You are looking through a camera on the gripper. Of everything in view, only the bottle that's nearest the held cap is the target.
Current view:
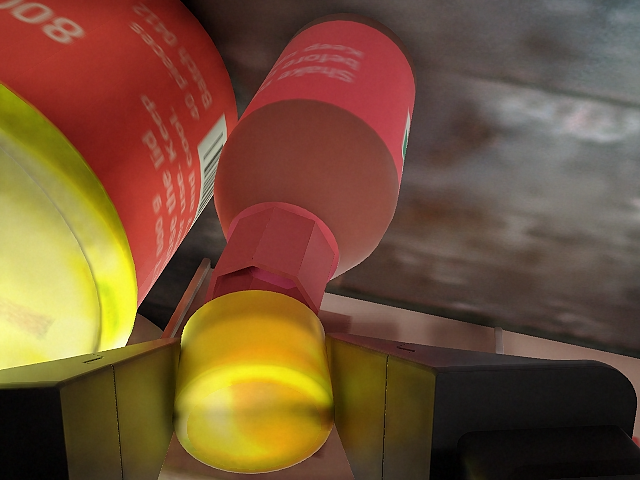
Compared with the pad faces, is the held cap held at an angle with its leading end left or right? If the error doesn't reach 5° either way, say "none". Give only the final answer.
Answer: none
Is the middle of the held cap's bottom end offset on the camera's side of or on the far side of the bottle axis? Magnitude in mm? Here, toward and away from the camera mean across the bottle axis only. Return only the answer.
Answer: 5 mm to the far side
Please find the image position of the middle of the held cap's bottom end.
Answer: (254, 339)
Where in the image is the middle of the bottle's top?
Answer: (260, 308)
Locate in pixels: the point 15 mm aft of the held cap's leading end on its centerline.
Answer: (254, 386)
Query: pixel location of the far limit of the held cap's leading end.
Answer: (237, 385)
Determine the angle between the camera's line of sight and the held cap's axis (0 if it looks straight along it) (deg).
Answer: 44.0
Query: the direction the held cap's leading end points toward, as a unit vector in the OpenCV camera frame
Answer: [-0.08, -0.58, 0.81]
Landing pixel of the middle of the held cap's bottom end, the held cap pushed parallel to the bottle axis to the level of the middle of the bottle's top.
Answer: (259, 324)
